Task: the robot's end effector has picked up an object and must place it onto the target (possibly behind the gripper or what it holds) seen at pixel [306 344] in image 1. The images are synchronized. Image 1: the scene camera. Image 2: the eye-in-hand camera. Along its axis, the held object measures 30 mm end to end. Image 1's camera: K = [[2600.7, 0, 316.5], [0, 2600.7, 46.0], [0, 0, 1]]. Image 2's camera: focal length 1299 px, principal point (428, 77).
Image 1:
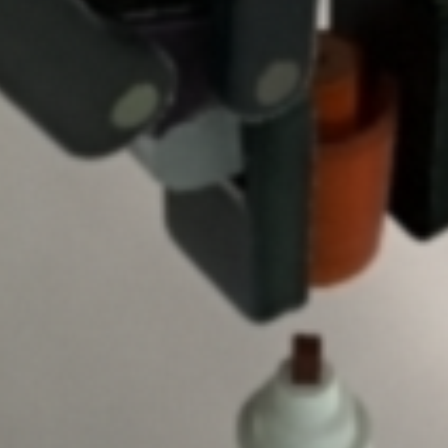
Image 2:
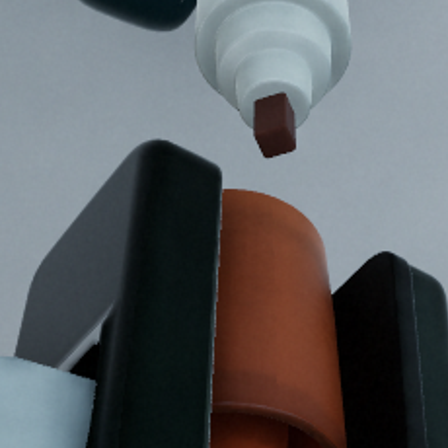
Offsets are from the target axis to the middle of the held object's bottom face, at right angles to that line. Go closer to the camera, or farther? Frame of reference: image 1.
Closer.
